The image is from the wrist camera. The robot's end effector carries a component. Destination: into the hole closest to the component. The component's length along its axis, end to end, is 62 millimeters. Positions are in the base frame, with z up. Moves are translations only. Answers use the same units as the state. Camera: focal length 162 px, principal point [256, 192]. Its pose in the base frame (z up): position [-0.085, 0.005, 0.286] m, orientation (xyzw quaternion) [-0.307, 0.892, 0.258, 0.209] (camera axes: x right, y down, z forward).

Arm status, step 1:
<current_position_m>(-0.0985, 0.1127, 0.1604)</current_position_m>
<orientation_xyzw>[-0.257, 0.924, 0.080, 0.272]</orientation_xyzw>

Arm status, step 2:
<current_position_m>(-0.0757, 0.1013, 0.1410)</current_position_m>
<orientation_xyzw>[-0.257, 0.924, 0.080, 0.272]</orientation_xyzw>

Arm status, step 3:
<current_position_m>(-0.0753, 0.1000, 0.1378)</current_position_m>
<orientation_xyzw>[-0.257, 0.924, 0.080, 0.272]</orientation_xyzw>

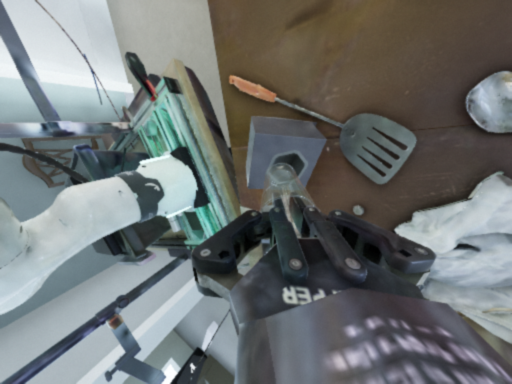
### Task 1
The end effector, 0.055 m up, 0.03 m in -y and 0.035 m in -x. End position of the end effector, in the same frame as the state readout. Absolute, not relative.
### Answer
(-0.1103, 0.0700, 0.1928)
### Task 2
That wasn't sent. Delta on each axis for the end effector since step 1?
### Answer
(0.0232, -0.0127, -0.0226)
